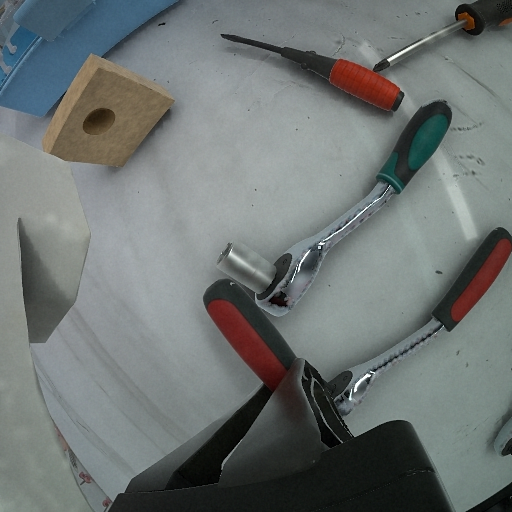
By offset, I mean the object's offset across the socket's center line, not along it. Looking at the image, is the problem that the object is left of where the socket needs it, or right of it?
It's right of it.

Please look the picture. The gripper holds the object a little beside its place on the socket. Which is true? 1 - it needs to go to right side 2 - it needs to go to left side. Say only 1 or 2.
2

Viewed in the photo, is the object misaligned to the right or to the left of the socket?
Right
